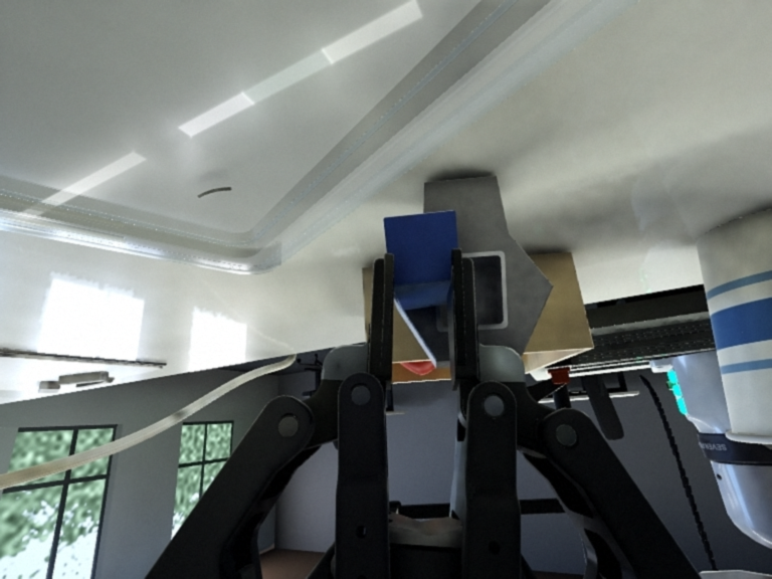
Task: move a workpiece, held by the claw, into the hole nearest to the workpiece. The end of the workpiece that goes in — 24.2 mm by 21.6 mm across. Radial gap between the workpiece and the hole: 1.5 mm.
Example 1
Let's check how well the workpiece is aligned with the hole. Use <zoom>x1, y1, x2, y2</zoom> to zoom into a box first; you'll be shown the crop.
<zoom>300, 130, 580, 410</zoom>
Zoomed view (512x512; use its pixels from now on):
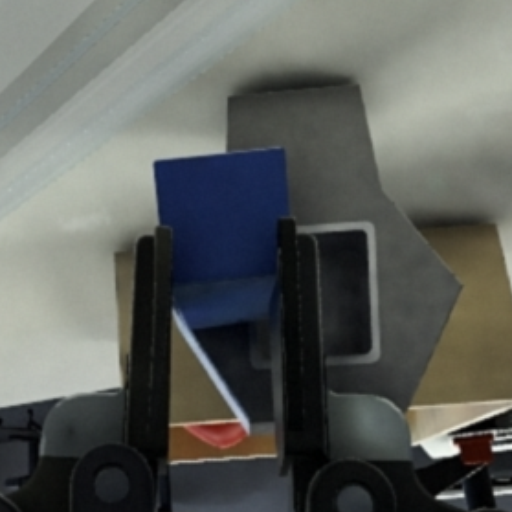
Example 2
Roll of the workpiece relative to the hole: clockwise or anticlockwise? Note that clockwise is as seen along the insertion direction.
Anticlockwise
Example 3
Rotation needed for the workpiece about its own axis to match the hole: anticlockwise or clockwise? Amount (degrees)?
Clockwise, 5 deg
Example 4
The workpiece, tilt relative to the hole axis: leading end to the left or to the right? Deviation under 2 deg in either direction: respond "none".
none
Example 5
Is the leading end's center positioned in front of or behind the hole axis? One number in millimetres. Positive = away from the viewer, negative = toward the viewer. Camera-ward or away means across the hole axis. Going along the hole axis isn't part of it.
2
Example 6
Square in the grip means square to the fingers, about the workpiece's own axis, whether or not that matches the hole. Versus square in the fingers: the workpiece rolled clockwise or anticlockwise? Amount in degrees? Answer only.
Anticlockwise, 9 deg
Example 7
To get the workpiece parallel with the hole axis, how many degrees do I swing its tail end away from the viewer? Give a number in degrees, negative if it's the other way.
0
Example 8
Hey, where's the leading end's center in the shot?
(226, 270)
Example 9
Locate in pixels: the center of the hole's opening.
(313, 293)
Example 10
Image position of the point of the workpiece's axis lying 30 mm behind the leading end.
(225, 209)
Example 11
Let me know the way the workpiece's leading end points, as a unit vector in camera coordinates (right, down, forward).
[0.10, 0.32, 0.94]
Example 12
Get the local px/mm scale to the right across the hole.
4.9
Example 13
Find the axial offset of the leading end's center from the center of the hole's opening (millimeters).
2 mm
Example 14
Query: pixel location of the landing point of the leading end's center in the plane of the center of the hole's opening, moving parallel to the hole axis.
(226, 274)
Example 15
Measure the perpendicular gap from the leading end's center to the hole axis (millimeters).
19 mm
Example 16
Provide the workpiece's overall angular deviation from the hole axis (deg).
1 deg
